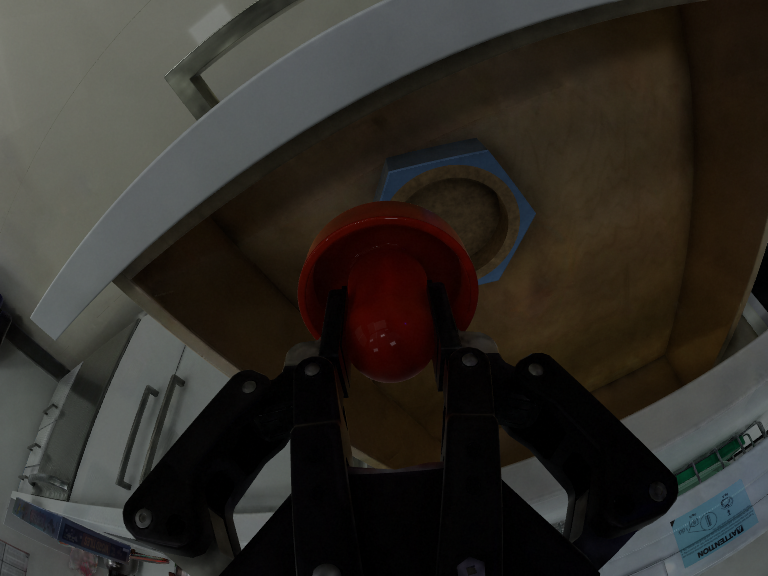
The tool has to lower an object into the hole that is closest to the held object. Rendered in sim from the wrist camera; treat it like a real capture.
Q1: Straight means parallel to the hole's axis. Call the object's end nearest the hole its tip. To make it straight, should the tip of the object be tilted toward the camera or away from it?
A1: The tip should be tilted 10° toward the camera.

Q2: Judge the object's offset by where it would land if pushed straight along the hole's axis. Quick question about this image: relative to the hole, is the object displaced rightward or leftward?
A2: It's displaced leftward.

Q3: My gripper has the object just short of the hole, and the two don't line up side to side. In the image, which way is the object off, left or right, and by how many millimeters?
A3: Left, 39.1 mm

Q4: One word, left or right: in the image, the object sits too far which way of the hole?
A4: left

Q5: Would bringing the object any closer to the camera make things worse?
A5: Yes

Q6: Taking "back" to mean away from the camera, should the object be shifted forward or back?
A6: back
